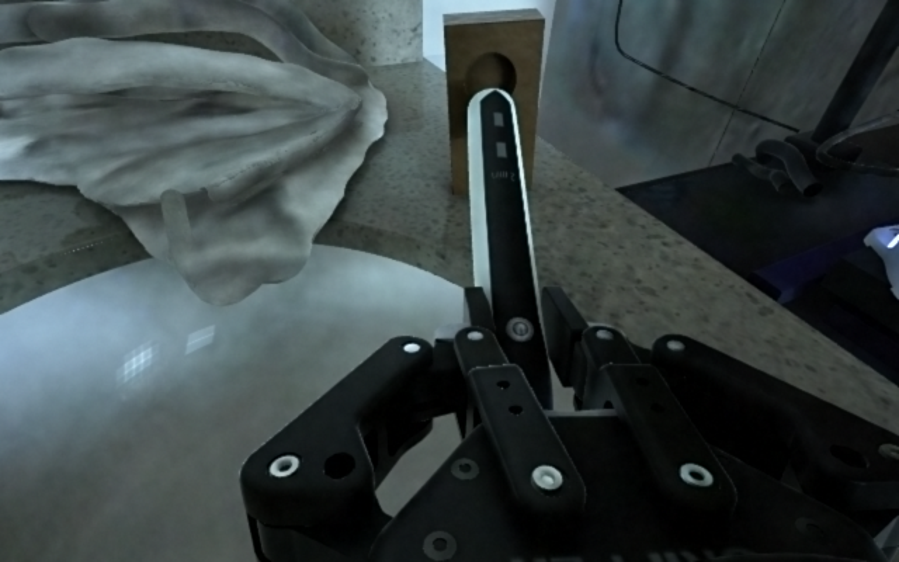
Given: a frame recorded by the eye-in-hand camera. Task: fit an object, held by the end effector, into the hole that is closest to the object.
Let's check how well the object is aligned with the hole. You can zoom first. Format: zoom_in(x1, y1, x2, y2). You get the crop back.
zoom_in(340, 10, 610, 280)
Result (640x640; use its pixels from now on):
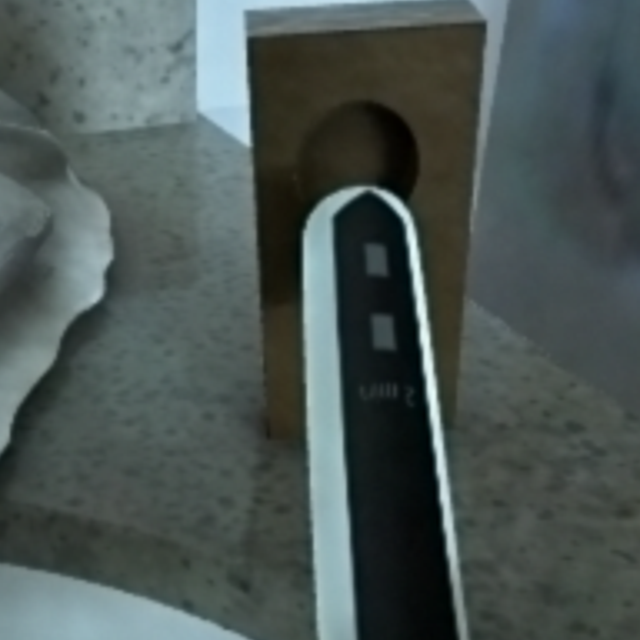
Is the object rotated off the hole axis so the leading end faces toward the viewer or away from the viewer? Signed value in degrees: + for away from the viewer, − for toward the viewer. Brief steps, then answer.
If it were straight, the object would be seen about 22° from end-on
It's seen about 42° from end-on
Its rear end leans 42 - 22 = 20° away from the viewer, so its leading end points toward the viewer
Answer: -20
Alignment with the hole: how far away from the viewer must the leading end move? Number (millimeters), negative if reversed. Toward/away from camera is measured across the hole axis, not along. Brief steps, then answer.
Leading end at (357, 229), hole at (356, 169)
Gap along the axis ≈ 19.2 mm
Pushed straight in, it lands at (349, 197)
Its miss has a component of 23.8 px away from the viewer
Scale that way ≈ 4.51 px/mm
Offset = 23.8 / 4.51 = 5.3 mm
Answer: -5.3
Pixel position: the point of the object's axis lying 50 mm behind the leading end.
(375, 414)
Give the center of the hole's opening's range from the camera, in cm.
25.9 cm
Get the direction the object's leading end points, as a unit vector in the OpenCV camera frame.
[-0.03, -0.89, 0.46]
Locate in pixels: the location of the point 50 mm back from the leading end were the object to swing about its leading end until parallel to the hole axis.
(384, 335)
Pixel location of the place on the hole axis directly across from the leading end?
(365, 200)
